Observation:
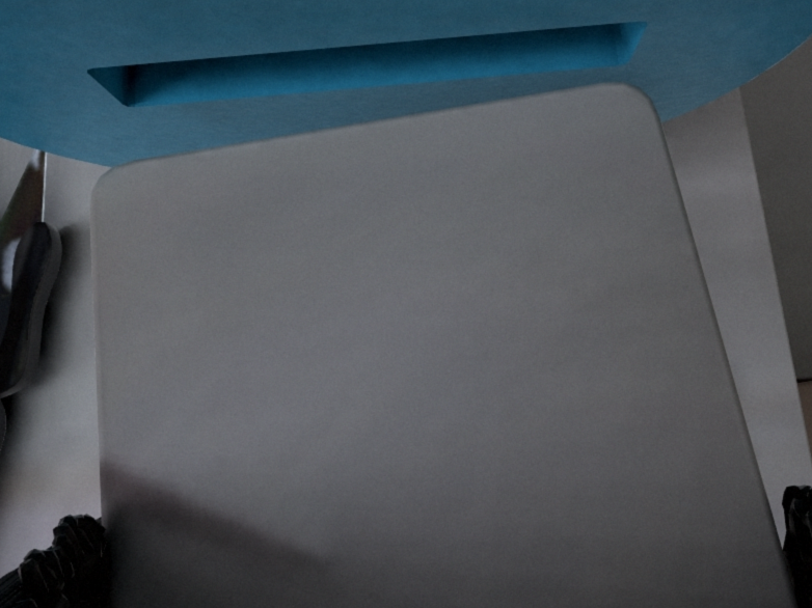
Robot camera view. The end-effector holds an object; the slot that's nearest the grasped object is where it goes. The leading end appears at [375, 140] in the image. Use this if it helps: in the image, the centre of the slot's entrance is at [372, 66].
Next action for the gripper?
Swing the object's back end 5° left and 8° to the far side, pivoting on its leading end. Then push it straight in.
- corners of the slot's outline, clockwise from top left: [82, 69], [649, 20], [627, 64], [126, 107]
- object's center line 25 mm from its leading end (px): [404, 325]
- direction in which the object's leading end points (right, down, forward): [-0.17, -0.93, 0.33]
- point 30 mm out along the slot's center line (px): [387, 289]
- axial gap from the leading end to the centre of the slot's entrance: 10 mm
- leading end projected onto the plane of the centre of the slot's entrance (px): [370, 66]
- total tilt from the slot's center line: 9°
